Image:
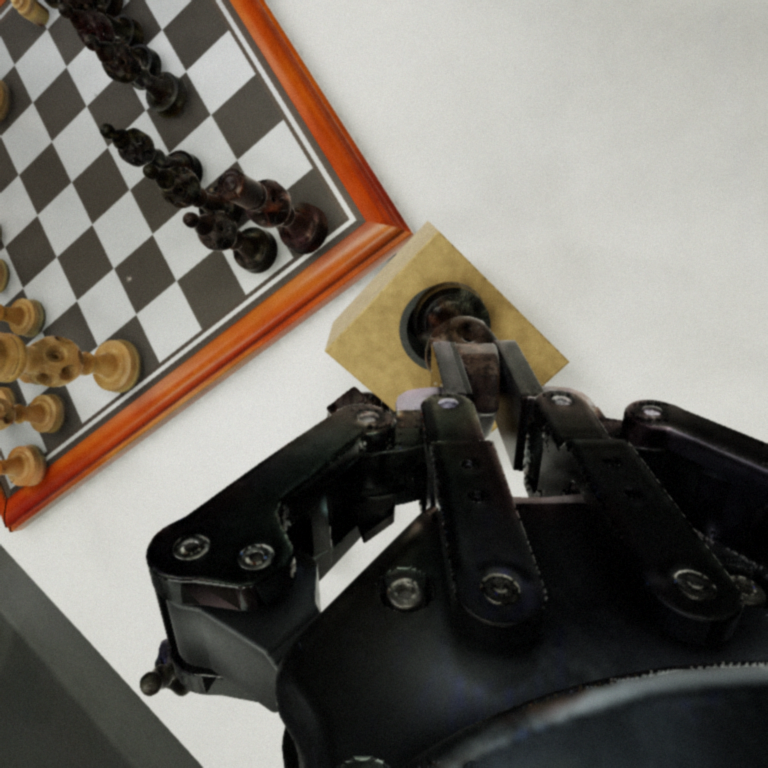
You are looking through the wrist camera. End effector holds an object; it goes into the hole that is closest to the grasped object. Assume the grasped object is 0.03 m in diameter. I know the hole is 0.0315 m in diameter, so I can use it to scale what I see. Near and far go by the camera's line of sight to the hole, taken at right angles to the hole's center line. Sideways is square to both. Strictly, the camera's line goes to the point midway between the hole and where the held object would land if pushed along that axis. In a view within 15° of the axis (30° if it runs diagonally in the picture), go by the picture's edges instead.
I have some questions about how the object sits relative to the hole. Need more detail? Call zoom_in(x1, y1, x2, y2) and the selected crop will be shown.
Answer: zoom_in(370, 200, 600, 430)
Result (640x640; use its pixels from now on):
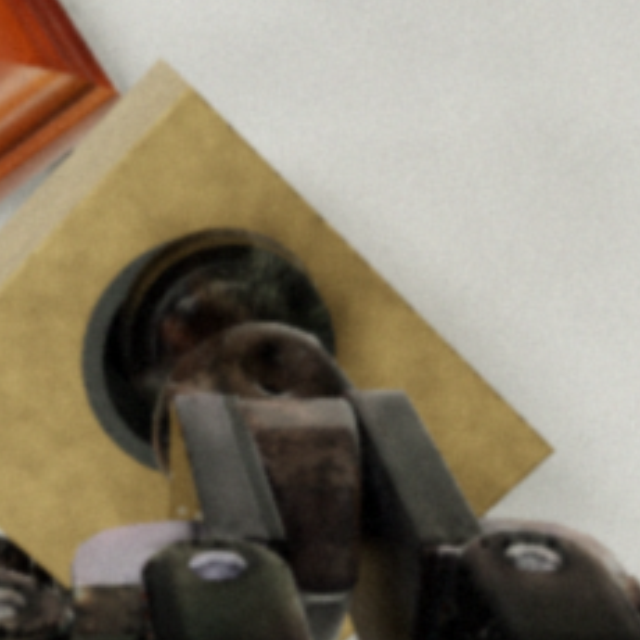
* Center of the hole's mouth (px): (208, 360)
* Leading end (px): (220, 327)
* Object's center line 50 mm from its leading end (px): (275, 431)
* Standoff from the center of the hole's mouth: 0.6 mm
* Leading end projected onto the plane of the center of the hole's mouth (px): (220, 326)
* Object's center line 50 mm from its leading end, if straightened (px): (271, 430)
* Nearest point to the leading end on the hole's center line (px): (208, 361)
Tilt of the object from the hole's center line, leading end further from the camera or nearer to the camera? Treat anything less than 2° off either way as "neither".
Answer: neither
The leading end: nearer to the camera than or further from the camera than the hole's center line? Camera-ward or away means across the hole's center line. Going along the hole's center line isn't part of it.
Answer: Nearer
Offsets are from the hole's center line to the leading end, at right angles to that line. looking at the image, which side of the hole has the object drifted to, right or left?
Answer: right
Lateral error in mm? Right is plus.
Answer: 3.6 mm
